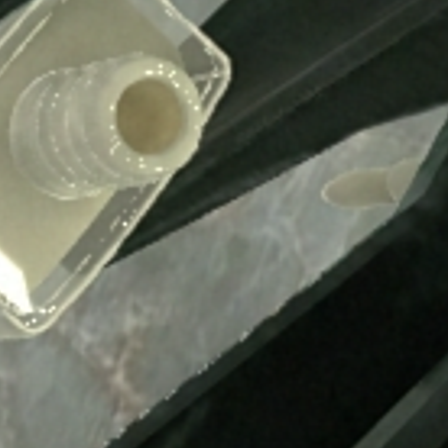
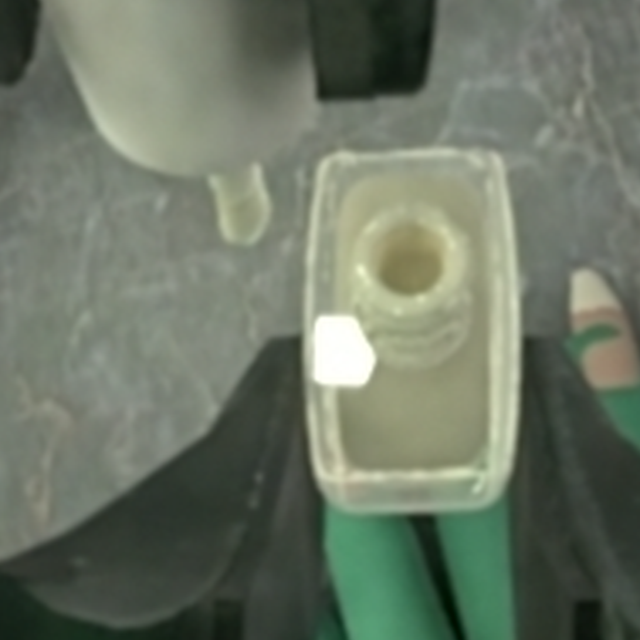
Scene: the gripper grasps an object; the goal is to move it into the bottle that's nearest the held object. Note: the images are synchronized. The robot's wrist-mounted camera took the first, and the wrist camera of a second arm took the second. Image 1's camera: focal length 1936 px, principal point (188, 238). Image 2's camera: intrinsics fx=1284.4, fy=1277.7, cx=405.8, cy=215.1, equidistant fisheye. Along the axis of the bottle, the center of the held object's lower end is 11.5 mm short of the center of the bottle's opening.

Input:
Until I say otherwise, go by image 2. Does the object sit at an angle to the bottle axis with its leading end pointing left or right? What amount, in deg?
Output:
left, 3°
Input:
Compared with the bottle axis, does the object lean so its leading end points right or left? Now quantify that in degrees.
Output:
left, 3°
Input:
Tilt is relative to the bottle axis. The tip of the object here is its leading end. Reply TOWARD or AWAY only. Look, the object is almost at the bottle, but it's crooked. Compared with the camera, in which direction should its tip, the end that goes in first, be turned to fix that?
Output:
AWAY
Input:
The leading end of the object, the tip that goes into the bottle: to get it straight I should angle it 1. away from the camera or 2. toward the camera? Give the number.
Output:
1
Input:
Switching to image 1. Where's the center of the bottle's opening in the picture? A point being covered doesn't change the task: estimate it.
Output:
(151, 116)
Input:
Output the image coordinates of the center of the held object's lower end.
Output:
(333, 192)
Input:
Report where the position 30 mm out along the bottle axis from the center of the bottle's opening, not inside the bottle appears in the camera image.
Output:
(368, 66)
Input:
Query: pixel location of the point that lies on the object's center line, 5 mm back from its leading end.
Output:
(367, 188)
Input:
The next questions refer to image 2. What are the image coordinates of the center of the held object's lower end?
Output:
(249, 231)
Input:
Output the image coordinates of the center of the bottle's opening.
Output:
(410, 258)
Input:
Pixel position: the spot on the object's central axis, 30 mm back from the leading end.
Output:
(199, 42)
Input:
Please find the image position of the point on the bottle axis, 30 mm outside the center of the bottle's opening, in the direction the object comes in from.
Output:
(398, 122)
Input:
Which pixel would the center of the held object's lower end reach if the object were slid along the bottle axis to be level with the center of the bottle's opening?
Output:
(268, 273)
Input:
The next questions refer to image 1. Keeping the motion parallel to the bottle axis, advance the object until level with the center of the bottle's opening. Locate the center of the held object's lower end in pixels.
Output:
(255, 203)
